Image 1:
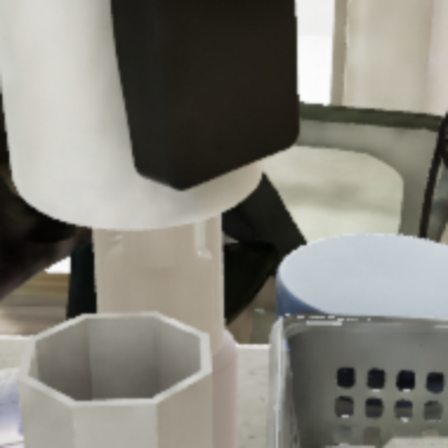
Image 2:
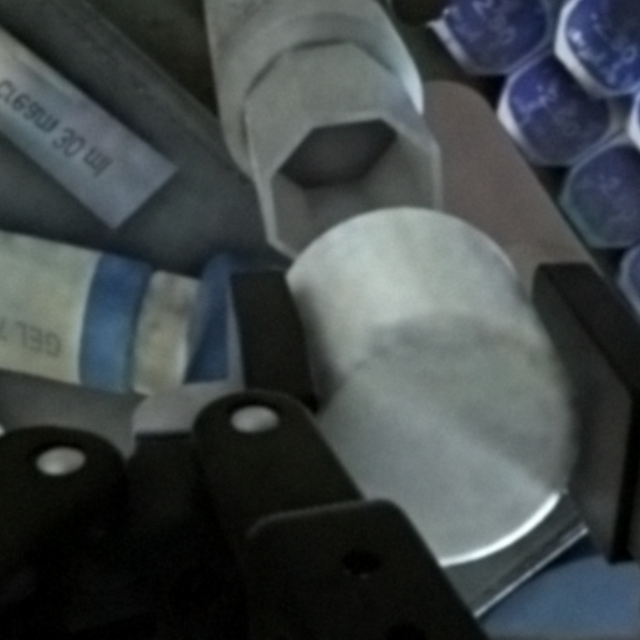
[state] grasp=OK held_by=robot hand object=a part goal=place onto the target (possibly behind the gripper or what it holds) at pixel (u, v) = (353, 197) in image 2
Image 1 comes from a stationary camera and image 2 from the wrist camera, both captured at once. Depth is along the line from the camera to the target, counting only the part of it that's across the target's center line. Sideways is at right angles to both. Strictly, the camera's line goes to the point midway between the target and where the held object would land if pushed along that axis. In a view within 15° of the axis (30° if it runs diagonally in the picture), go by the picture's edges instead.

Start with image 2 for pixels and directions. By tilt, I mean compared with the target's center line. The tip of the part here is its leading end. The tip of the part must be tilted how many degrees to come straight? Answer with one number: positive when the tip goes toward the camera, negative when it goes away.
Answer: +4°
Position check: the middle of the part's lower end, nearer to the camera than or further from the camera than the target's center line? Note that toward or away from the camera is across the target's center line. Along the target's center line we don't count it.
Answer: further
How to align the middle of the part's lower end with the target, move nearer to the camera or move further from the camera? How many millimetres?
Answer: 7.8 mm nearer
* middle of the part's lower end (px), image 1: (142,180)
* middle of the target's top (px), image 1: (117,355)
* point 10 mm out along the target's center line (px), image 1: (113,294)
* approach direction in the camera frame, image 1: [-0.06, 0.88, 0.47]
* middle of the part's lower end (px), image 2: (395,320)
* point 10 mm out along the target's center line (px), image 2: (363,225)
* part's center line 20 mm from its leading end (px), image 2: (420,390)
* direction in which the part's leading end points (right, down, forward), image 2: [-0.04, -0.39, 0.92]
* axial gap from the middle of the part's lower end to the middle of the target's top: 24.7 mm
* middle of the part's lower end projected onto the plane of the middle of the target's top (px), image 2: (366,241)
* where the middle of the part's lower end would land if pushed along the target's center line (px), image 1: (148,333)
